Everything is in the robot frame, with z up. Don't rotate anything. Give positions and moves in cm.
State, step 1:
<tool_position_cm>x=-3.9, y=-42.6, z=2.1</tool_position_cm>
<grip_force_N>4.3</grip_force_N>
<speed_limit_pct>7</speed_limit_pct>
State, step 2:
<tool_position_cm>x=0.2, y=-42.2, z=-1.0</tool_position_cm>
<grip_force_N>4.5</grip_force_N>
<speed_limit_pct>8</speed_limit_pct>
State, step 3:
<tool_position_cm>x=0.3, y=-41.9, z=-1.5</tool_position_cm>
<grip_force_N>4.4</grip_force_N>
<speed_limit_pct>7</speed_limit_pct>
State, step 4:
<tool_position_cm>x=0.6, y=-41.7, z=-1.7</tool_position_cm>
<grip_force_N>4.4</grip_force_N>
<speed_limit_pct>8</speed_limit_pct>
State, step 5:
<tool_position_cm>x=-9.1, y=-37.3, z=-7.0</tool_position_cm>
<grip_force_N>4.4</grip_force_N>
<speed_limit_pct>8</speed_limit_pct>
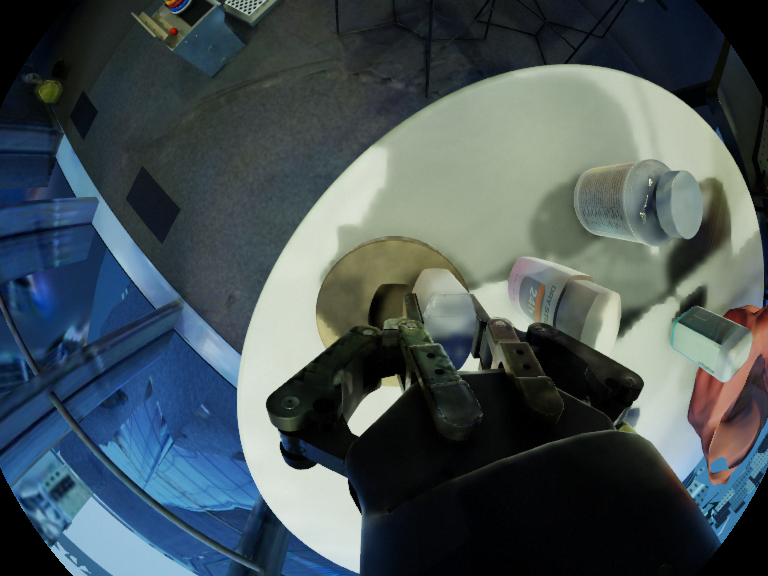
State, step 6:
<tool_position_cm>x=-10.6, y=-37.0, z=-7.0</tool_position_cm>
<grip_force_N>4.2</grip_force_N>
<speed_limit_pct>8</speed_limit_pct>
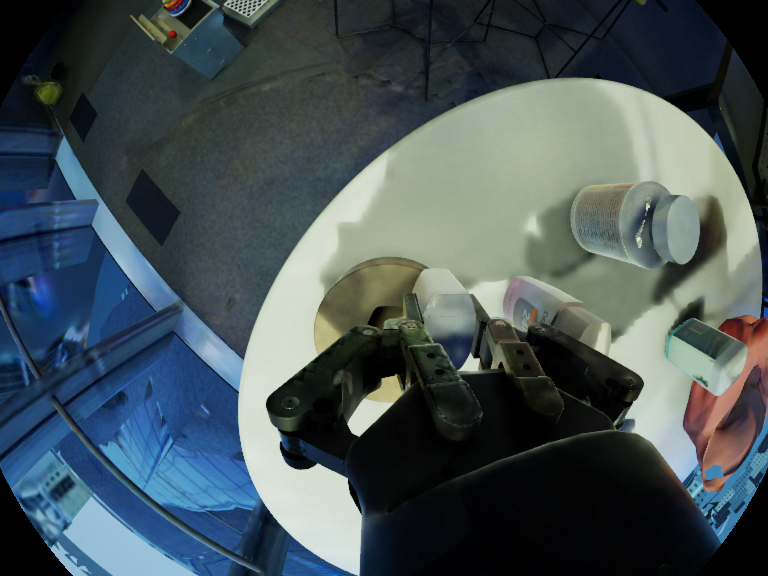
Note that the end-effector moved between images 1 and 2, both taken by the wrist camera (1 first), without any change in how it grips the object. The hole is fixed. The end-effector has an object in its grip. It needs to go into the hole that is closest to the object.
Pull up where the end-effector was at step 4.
x=0.6, y=-41.7, z=-1.7
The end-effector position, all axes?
x=-10.6, y=-37.0, z=-7.0
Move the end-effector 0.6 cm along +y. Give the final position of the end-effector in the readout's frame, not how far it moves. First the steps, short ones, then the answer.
Now at x=-10.6, y=-37.0, z=-7.0
Move by x=0.0, y=0.6, z=0.0
x: -10.6 + 0.0 = -10.6
y: -37.0 + 0.6 = -36.4
z: -7.0 + 0.0 = -7.0
Final answer: x=-10.6, y=-36.4, z=-7.0
